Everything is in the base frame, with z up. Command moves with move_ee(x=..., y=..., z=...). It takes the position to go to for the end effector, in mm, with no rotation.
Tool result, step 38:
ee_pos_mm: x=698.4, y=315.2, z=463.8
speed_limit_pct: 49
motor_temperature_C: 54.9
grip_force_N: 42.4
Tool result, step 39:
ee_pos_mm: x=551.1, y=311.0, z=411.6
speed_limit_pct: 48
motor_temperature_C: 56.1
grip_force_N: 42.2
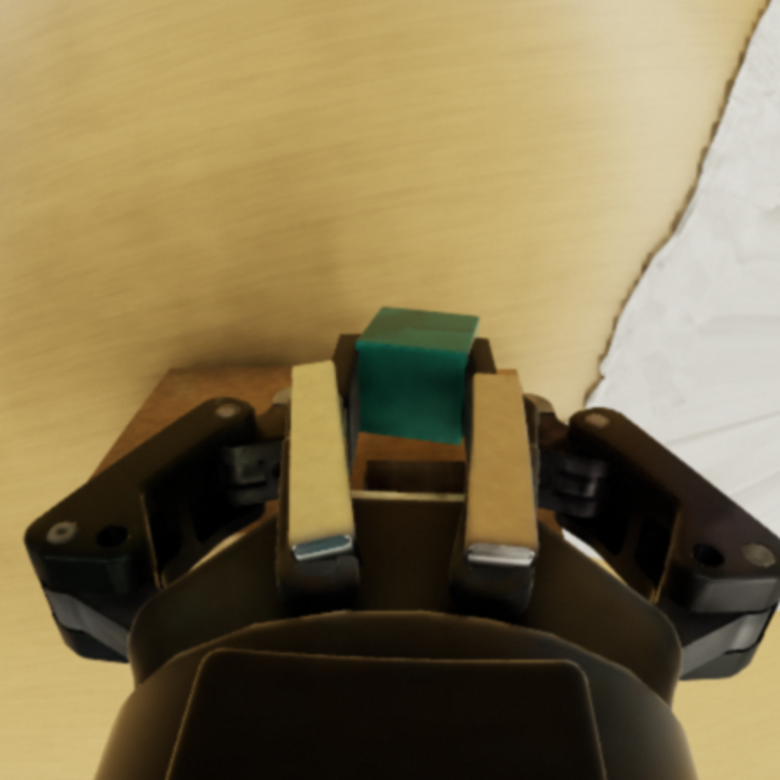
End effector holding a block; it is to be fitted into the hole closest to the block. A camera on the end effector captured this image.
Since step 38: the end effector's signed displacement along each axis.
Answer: x=-147.3, y=-4.2, z=-52.2
